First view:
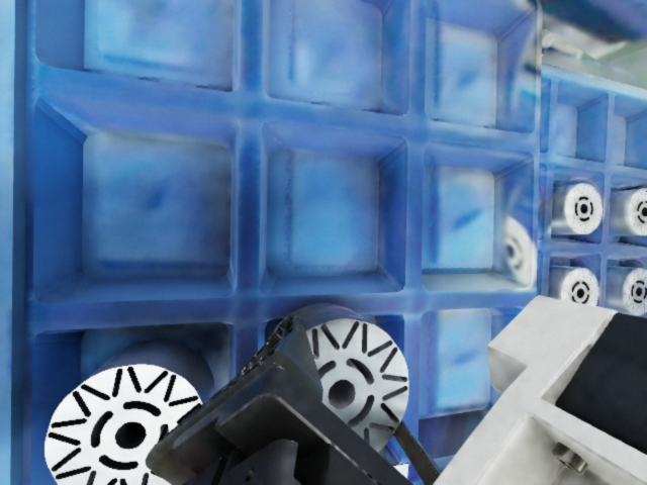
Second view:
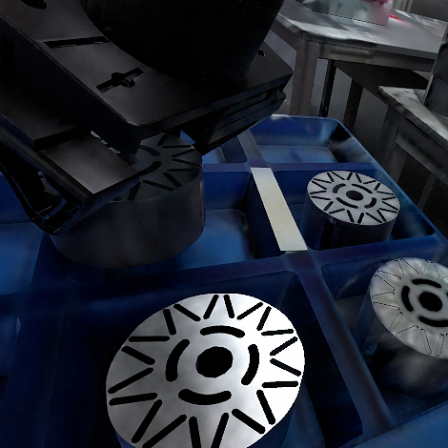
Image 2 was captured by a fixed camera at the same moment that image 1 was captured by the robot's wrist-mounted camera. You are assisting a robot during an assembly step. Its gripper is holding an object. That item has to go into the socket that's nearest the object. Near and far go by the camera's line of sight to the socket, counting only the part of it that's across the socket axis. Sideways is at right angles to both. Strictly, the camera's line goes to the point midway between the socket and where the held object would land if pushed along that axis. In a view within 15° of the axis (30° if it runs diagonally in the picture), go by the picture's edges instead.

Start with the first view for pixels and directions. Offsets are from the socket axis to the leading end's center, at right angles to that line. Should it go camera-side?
No.
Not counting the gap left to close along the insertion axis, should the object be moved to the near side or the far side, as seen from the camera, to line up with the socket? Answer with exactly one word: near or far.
far
